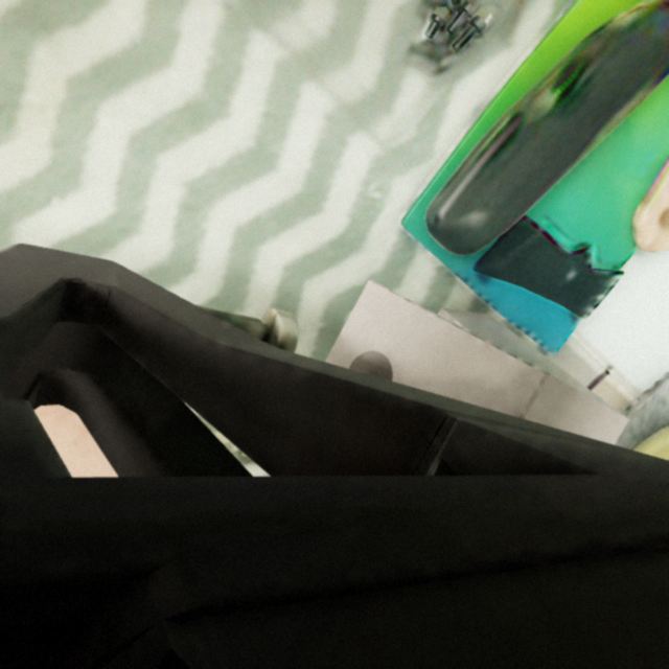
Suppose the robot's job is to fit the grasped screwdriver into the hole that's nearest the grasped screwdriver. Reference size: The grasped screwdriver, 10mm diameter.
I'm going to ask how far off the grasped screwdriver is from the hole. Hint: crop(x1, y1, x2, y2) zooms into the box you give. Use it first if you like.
crop(230, 290, 410, 470)
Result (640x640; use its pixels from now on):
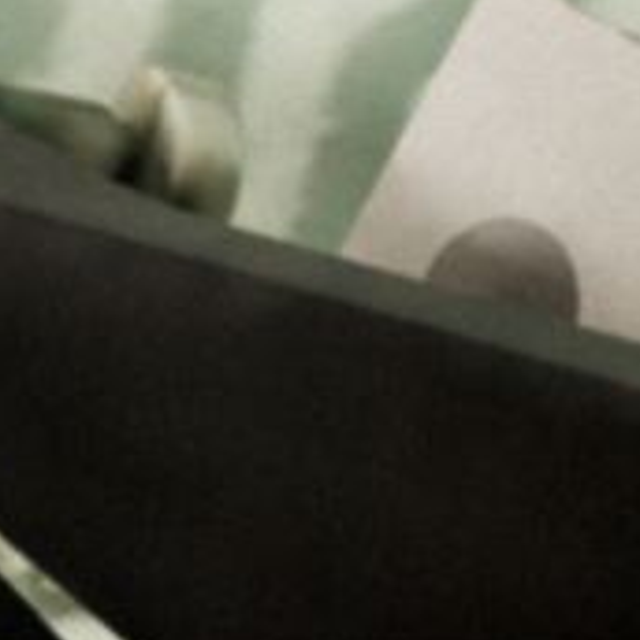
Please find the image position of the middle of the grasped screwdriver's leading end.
(206, 184)
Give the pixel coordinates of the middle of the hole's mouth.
(494, 313)
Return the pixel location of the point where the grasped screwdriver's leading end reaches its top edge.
(229, 83)
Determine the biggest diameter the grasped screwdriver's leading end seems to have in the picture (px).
206 px
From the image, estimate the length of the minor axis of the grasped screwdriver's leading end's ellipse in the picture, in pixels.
92 px
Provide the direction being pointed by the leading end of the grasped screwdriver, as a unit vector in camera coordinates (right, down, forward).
[0.84, 0.18, 0.51]
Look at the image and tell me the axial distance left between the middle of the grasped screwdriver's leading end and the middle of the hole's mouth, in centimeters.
2.45 cm
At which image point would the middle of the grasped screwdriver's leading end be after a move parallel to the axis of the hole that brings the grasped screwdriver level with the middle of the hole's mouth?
(491, 283)
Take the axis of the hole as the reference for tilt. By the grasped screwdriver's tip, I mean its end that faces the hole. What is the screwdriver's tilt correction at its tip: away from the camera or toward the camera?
The tip needs 19° away from the camera.
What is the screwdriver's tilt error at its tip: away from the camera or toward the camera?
The tip is off by 19° toward the camera.
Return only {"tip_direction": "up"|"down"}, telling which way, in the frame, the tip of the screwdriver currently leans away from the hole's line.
{"tip_direction": "up"}
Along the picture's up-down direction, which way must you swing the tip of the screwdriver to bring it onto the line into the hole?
Downward
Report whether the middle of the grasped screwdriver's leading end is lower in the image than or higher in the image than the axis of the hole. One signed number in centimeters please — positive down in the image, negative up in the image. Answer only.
-0.16
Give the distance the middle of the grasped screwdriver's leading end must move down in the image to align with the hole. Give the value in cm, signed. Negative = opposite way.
+0.16
